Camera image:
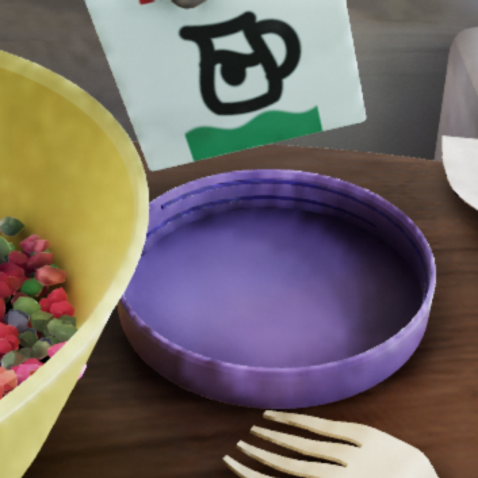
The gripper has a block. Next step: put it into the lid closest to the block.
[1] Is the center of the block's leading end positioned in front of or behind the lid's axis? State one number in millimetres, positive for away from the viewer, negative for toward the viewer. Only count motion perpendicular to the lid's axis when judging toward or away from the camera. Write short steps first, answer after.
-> Bottom at (247, 91), lid at (276, 257)
Gap along the axis ≈ 57.9 mm
Pushed straight in, it lands at (249, 273)
Its miss has a component of 15.7 px toward the viewer
Scale that way ≈ 2.17 px/mm
Offset = 15.7 / 2.17 = 7.2 mm
Answer: -7.2
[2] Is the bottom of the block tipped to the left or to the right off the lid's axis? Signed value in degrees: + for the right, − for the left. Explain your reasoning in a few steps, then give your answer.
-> Bottom at (247, 91)
20 mm back along its center line: (227, 17)
If it were straight, that would be at (247, 14)
The difference has a component of 19.9 px to the left
At about 4.34 px/mm, that's 19.9 / 4.34 = 4.6 mm
Its top leans asin(4.6 / 20) = 13° that way, so its bottom points to the right
Answer: +13
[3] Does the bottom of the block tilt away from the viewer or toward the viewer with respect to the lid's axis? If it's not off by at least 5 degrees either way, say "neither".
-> neither
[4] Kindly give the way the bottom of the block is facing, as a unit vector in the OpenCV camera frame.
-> [0.15, 0.69, 0.71]
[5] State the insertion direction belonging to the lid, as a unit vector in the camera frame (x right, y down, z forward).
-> [-0.08, 0.74, 0.67]
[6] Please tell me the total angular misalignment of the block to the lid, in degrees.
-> 13
